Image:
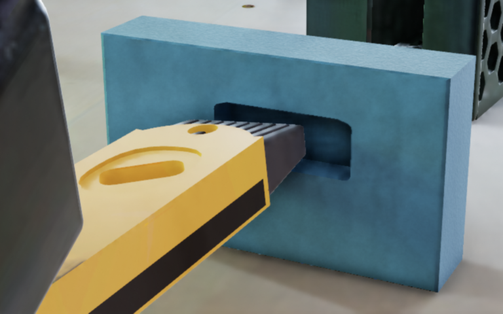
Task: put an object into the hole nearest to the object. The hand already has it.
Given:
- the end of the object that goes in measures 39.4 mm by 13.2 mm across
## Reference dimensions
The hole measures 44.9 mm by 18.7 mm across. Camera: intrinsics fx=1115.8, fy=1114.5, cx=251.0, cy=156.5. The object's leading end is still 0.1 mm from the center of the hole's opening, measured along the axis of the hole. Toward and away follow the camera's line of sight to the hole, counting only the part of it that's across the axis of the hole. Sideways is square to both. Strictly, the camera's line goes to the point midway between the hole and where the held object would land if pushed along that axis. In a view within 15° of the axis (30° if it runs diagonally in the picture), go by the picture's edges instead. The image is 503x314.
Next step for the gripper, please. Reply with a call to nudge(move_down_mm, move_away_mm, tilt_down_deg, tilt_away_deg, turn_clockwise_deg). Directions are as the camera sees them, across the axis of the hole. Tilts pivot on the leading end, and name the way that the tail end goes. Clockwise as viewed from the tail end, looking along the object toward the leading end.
nudge(6.8, -8.7, 0, 0, 6)
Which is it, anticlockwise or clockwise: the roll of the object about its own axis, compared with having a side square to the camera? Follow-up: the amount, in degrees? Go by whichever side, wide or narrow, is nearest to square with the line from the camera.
33° clockwise
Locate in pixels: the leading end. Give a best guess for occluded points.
(247, 136)
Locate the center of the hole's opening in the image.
(280, 140)
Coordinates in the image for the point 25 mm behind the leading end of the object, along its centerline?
(207, 163)
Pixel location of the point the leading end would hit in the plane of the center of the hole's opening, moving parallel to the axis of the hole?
(247, 135)
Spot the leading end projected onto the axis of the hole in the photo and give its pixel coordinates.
(280, 140)
